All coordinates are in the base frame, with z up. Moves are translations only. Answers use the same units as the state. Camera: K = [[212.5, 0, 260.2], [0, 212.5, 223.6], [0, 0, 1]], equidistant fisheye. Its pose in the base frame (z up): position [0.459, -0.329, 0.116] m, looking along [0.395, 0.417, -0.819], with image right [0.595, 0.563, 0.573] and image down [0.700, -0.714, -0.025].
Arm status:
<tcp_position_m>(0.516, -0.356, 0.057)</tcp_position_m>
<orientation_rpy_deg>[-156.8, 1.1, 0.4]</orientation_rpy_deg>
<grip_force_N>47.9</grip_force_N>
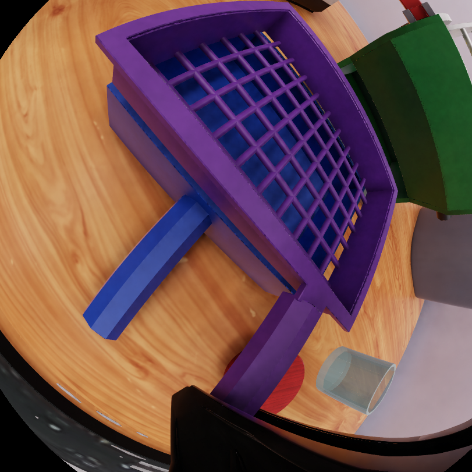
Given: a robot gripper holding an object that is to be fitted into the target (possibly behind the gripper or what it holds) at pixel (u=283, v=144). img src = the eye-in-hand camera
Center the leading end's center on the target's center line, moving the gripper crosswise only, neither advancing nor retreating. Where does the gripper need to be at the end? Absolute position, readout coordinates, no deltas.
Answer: (0.513, -0.350, 0.057)

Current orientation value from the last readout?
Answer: [-156.8, 1.1, 0.4]
